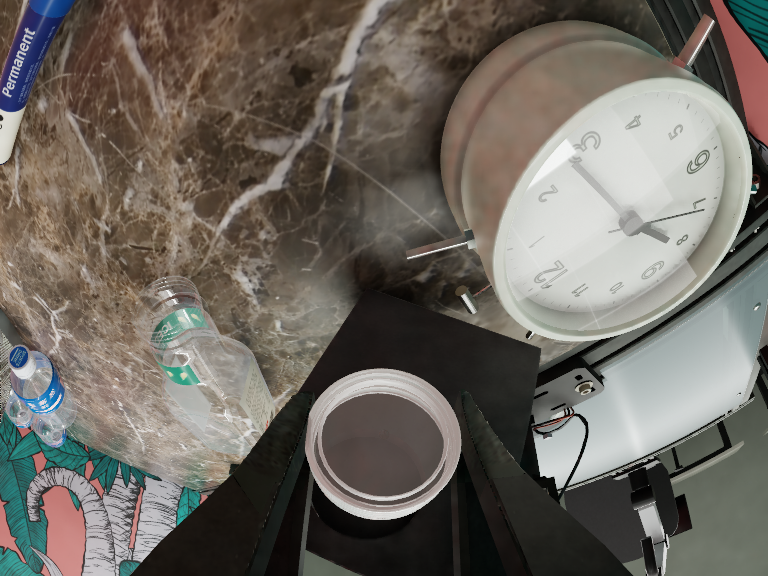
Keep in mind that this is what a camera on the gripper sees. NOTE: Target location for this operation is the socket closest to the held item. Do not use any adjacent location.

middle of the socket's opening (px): (366, 481)
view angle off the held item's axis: 17°
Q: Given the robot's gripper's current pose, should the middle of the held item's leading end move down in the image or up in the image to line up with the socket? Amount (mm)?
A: 3.0 mm down
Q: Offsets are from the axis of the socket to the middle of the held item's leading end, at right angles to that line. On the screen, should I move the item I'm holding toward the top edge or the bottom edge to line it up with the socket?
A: bottom
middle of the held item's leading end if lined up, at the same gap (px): (367, 460)
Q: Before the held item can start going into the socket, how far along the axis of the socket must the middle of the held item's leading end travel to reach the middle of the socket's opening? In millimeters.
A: Unclear when looking along the axis: roughly 16 to 31 mm. A look from the side would settle it.
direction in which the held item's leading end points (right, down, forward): [-0.07, 0.69, 0.72]
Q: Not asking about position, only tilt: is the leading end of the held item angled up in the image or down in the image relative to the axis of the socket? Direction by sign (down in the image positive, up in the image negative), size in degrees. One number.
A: -1
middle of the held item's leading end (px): (380, 451)
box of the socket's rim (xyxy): [306, 428, 425, 538]
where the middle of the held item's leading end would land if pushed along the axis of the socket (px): (376, 474)
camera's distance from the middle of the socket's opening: 13.1 cm
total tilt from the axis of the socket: 1°
